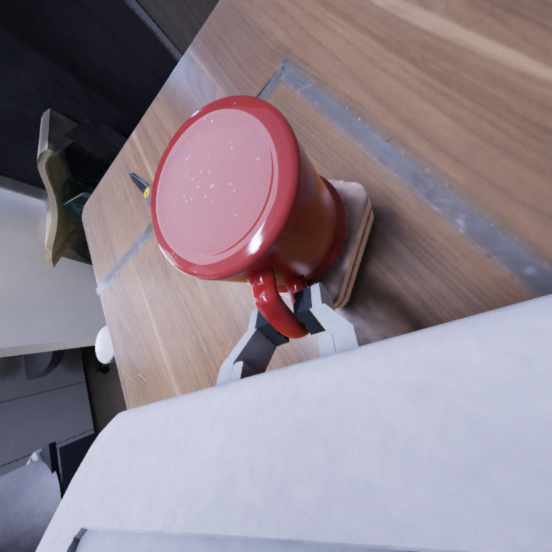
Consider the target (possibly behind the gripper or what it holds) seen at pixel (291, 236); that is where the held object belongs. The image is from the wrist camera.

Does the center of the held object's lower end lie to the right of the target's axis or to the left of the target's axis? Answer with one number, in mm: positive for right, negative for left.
-0.3
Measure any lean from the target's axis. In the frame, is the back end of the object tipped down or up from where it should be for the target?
down
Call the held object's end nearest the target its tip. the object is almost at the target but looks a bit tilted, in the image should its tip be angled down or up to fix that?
its tip should be angled down.
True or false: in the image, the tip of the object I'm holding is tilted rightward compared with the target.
False
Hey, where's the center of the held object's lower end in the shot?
(283, 231)
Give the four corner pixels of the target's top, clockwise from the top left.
(263, 181), (363, 187), (327, 305), (236, 274)
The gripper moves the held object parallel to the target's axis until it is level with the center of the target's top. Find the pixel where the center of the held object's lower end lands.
(291, 236)
